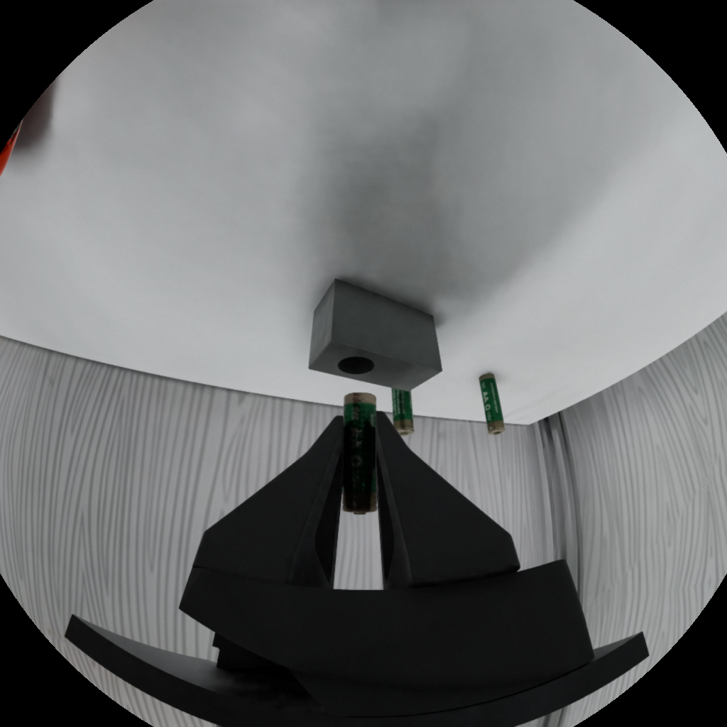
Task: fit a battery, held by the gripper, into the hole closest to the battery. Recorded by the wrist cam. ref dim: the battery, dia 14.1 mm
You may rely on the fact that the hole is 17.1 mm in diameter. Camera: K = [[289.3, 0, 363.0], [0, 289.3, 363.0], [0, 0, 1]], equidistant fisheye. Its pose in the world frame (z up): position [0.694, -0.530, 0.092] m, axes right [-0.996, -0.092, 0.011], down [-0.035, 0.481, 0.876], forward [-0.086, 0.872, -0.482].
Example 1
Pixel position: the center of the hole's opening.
(356, 365)
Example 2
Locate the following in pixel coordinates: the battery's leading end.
(359, 395)
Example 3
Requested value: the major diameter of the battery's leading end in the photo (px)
32
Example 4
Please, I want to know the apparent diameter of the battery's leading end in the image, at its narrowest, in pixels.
9
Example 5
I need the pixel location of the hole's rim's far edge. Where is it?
(356, 374)
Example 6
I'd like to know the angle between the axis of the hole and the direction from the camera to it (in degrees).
62
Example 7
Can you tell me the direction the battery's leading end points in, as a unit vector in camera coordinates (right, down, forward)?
[0.00, -0.92, 0.39]
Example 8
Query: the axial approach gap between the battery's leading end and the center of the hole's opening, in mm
15.9
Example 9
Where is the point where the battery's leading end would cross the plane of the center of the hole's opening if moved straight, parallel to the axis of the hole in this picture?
(359, 363)
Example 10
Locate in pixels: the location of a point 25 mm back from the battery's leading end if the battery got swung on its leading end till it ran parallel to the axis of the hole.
(360, 452)
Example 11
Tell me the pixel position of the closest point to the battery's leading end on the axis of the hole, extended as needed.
(356, 397)
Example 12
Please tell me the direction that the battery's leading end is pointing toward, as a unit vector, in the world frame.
[0.00, -0.10, -0.99]
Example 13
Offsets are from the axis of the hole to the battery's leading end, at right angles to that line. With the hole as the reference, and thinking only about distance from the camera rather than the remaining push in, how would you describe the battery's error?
Closer to the camera than the target
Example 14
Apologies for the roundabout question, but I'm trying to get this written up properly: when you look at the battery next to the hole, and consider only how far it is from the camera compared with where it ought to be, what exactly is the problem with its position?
It's too close to the camera
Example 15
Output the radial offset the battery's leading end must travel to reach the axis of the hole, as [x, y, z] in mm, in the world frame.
[1.5, 2.2, 0.0]
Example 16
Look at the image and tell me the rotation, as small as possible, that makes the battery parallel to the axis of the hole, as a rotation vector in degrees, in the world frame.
[6, 0, 0]
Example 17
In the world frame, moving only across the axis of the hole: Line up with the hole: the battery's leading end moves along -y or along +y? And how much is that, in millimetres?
2.2 mm +y
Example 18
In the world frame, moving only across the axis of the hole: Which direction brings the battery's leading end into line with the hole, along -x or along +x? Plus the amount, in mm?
1.5 mm +x
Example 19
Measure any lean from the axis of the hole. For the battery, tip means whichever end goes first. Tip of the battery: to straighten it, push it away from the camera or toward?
Away
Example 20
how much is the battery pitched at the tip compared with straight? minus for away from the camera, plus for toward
+6°
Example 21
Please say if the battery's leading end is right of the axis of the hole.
Yes
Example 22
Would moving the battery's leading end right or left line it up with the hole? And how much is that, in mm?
1.7 mm left
